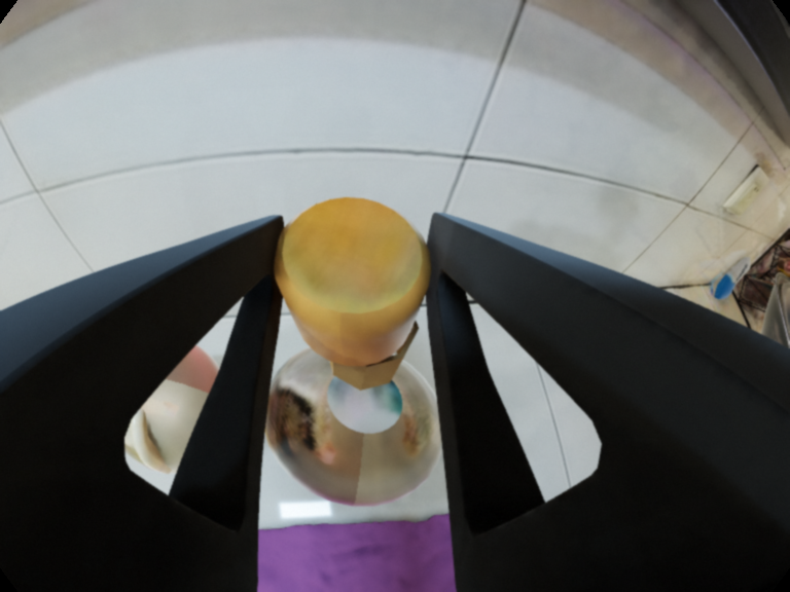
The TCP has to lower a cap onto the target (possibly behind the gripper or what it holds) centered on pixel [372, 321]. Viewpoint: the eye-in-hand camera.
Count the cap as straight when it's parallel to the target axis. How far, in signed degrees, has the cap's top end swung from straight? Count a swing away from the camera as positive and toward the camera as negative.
-5°
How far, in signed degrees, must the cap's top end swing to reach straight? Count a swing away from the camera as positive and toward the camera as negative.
+5°
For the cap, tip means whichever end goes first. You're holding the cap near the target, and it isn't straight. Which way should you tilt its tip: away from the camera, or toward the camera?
toward
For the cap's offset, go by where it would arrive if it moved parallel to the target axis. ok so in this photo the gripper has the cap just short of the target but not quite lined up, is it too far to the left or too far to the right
too far to the left
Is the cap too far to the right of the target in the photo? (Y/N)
N
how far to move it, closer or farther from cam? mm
farther, 0.7 mm
